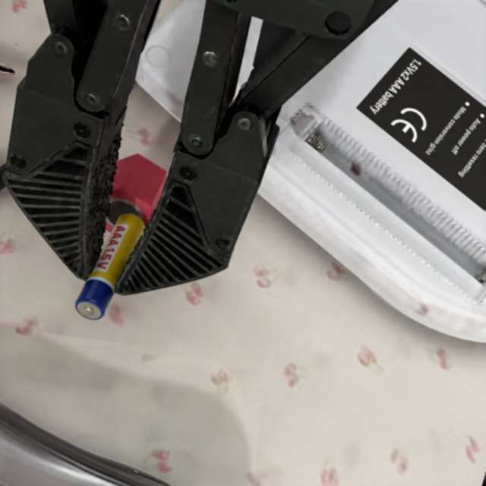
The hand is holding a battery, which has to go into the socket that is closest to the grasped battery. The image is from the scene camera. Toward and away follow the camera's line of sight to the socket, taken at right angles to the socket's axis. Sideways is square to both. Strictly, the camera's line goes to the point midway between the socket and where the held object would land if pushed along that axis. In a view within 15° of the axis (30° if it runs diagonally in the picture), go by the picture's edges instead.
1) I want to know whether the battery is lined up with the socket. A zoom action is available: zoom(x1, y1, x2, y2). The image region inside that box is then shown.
zoom(80, 170, 200, 290)
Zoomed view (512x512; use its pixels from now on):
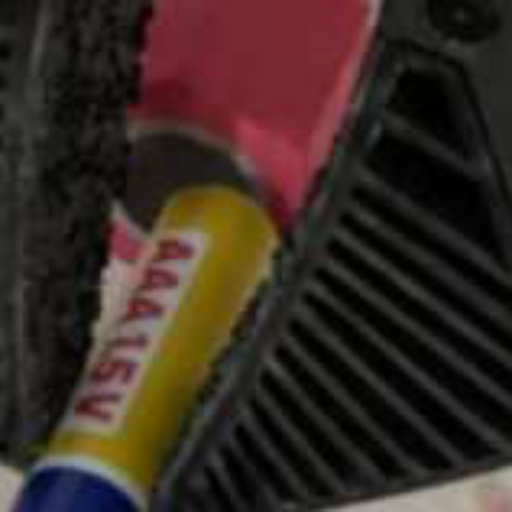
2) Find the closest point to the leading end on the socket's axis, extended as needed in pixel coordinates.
[174, 209]
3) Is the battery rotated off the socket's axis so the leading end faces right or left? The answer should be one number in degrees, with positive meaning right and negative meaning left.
1
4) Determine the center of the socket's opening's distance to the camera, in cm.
29.2 cm
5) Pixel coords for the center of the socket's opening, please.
[182, 192]
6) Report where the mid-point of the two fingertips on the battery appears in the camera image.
[117, 450]
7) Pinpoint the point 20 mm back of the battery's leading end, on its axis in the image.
[144, 386]
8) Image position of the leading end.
[223, 225]
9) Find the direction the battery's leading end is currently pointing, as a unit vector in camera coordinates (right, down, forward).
[0.22, -0.67, 0.71]
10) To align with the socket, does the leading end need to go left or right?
left
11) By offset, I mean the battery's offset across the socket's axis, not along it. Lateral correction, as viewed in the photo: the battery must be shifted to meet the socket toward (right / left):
Left
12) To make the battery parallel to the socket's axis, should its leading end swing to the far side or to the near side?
far side
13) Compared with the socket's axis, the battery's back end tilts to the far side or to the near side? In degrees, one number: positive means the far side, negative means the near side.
3
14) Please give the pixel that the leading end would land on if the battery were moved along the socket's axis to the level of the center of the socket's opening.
[231, 208]
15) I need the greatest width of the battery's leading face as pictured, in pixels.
121 px
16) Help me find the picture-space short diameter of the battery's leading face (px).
82 px
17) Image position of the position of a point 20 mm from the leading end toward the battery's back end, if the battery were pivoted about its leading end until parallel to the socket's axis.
[150, 379]
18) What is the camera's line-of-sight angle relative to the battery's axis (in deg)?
47 degrees
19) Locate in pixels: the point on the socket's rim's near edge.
[206, 142]
